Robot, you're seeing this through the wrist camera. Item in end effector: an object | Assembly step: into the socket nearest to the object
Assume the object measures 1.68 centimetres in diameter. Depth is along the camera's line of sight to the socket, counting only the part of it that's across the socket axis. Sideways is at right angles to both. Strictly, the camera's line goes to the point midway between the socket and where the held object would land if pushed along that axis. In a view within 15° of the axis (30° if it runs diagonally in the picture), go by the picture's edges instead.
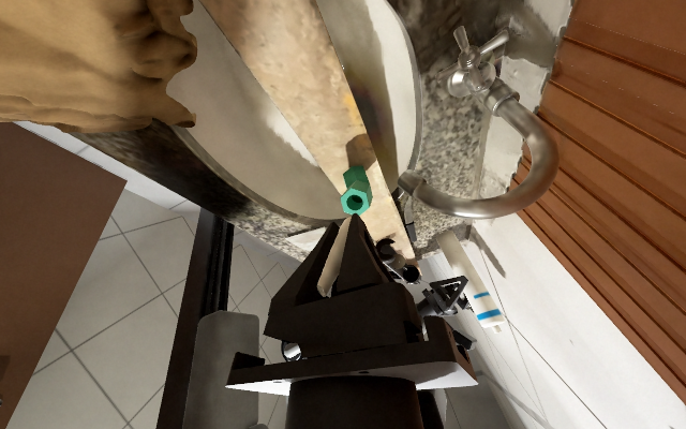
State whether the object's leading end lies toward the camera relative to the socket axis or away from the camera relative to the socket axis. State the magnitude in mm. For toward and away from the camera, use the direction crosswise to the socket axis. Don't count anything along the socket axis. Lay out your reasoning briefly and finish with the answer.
Leading end at [352, 226], socket at [354, 202]
Gap along the axis ≈ 69.1 mm
Pushed straight in, it lands at [363, 201]
Its miss has a component of 5.6 px toward the camera
Scale that way ≈ 0.85 px/mm
Offset = 5.6 / 0.85 = 6.6 mm
Final answer: toward, 6.6 mm

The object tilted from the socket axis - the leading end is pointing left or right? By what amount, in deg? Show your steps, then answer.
Leading end at [352, 226]
50 mm back along its center line: [337, 258]
If it were straight, that would be at [338, 259]
The difference has a component of 1.8 px left
At about 1.63 px/mm, that's 1.8 / 1.63 = 1.1 mm
Its tail end leans asin(1.1 / 50) = 1° that way, so its leading end points right
Final answer: right, 1°

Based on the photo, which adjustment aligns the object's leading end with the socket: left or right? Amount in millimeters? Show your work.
Leading end at [352, 226], socket at [354, 202]
Gap along the axis ≈ 69.1 mm
Pushed straight in, it lands at [363, 201]
Its miss has a component of 7.4 px right
Scale that way ≈ 0.9 px/mm
Offset = 7.4 / 0.9 = 8.2 mm
Final answer: left, 8.2 mm
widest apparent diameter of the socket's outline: 17 px
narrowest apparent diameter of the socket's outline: 16 px
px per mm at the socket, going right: 0.9
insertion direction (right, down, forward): [0.22, -0.36, 0.91]
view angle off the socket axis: 21°
